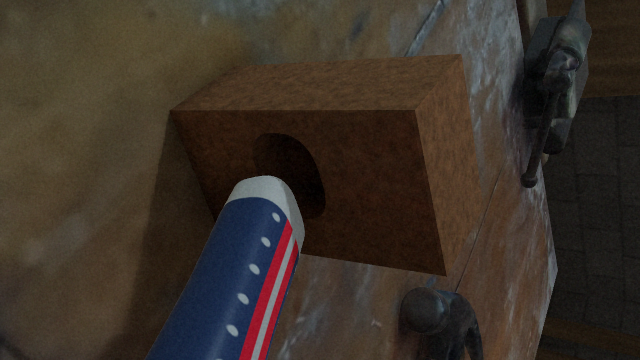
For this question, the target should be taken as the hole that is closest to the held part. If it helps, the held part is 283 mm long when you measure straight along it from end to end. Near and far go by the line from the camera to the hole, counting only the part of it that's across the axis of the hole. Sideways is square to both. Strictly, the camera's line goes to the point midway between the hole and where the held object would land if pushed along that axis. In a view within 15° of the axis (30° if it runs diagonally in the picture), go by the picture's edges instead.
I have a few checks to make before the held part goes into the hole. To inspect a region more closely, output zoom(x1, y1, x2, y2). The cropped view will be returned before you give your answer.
zoom(40, 0, 400, 360)
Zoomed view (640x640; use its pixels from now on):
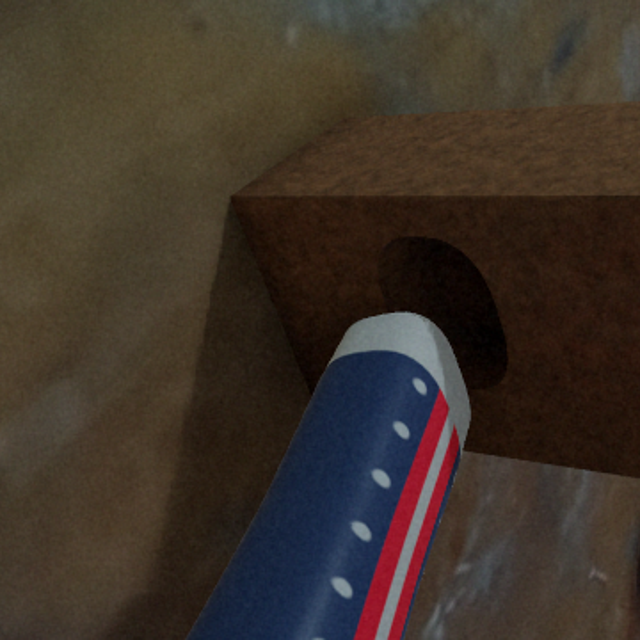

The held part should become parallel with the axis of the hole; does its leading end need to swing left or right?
right

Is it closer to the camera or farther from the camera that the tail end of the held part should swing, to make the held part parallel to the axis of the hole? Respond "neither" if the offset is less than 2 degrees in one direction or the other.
farther

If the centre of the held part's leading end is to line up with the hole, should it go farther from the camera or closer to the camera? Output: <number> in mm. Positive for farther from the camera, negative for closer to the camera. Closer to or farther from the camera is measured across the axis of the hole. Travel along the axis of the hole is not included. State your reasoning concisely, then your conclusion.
Leading end at (413, 368), hole at (441, 315)
Gap along the axis ≈ 12.8 mm
Pushed straight in, it lands at (448, 331)
Its miss has a component of 7.0 px farther from the camera
Scale that way ≈ 3.39 px/mm
Offset = 7.0 / 3.39 = 2.1 mm
So: -2.1
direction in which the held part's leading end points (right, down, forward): [0.17, -0.53, 0.83]
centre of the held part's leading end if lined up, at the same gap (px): (406, 351)
